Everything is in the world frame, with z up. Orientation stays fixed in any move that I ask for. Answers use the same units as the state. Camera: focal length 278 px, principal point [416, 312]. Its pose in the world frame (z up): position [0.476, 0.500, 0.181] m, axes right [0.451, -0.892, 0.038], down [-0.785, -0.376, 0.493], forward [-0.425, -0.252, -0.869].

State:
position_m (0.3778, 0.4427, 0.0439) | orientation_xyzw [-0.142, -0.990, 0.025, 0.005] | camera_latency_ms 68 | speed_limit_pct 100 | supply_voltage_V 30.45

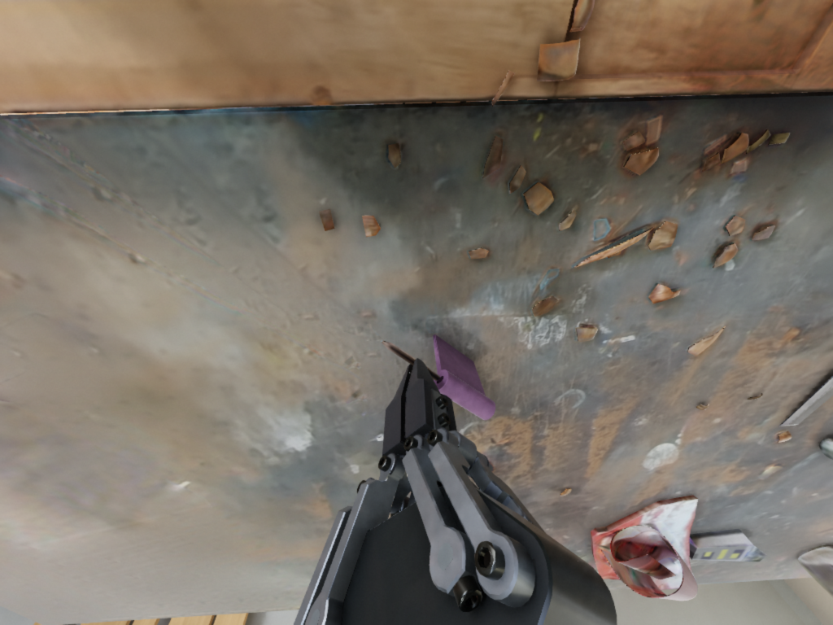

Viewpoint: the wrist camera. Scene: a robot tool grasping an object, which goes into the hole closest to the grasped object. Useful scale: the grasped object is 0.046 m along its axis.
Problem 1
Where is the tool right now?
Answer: (0.3778, 0.4427, 0.0439)
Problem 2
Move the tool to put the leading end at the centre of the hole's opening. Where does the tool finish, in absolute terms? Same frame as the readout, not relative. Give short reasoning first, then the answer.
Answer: Now at (0.3778, 0.4427, 0.0439)
Move by (0.0013, -0.0005, 0.0020)
x: 0.3778 + 0.0013 = 0.3791
y: 0.4427 - 0.0005 = 0.4422
z: 0.0439 + 0.0020 = 0.0459
Answer: (0.3791, 0.4422, 0.0459)
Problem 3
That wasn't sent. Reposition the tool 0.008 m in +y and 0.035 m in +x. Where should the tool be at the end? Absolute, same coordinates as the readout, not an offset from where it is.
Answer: (0.4128, 0.4507, 0.0439)
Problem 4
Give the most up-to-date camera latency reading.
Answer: 68 ms
